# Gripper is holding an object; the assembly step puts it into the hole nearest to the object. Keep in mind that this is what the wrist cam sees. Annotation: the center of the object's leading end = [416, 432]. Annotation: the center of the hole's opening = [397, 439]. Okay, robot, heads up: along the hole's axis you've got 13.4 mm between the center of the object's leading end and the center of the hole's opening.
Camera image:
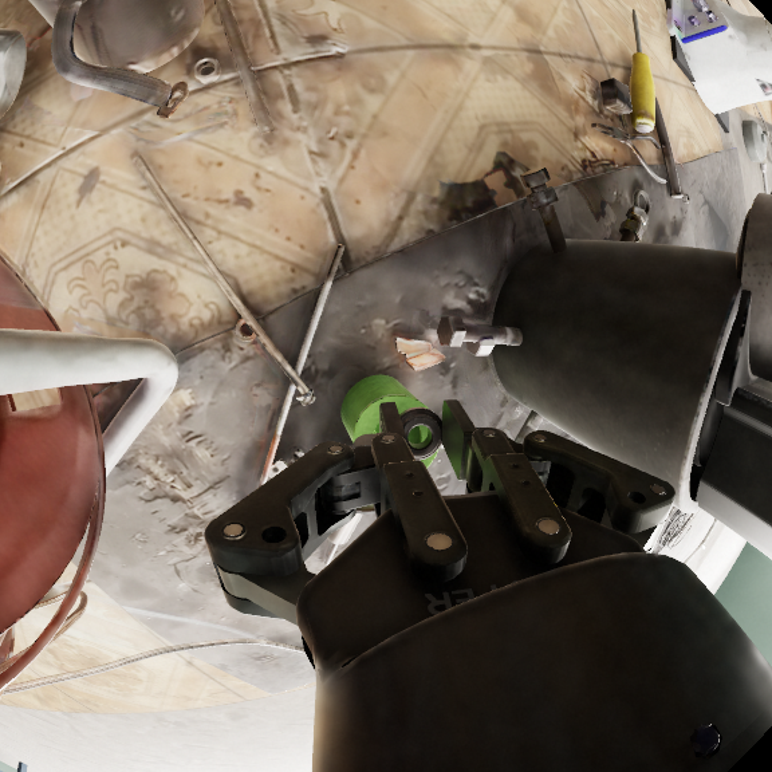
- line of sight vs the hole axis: 11°
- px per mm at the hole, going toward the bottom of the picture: 1.9
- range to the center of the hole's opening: 19.4 cm
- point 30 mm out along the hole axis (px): [402, 451]
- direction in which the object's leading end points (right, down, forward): [-0.02, -0.07, 1.00]
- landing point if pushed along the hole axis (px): [413, 428]
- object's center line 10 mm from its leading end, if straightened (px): [419, 435]
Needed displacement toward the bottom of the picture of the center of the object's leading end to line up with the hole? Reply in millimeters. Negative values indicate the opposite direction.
+5.8
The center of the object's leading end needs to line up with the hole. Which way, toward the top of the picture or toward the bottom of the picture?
down
